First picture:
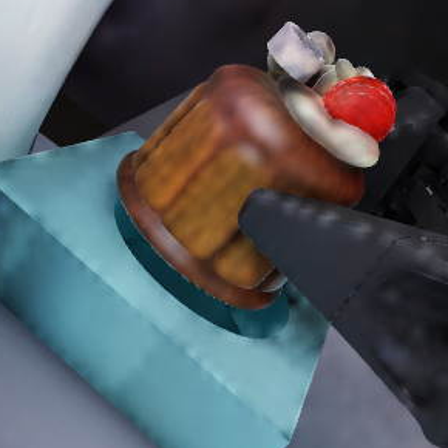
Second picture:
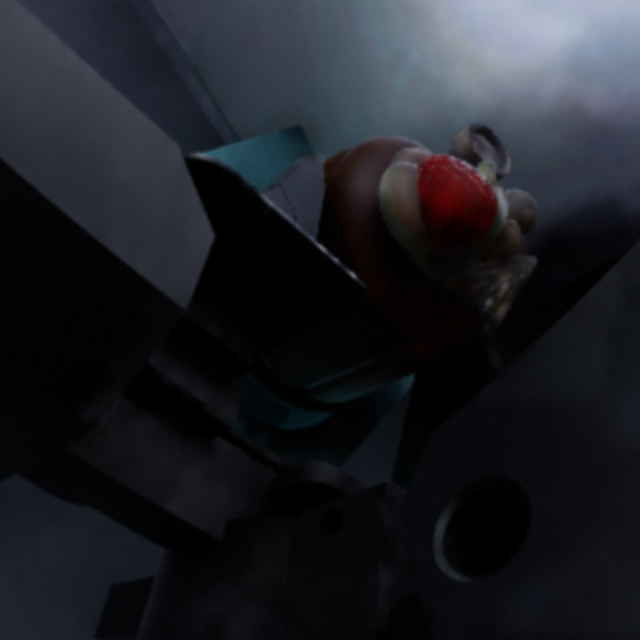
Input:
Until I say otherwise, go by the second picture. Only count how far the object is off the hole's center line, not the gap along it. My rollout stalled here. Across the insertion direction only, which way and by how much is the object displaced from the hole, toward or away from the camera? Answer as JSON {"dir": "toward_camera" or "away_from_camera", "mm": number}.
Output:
{"dir": "away_from_camera", "mm": 7.0}

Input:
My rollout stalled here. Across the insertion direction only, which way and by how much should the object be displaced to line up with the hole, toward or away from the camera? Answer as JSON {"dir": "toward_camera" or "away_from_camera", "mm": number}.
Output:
{"dir": "toward_camera", "mm": 7.0}

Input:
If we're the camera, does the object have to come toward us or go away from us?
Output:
toward us

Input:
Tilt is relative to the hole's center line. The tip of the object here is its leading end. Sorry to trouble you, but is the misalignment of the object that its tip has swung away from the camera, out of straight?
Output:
Yes

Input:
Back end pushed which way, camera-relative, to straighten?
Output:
Away from the camera.

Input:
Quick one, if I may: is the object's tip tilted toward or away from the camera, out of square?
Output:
Away
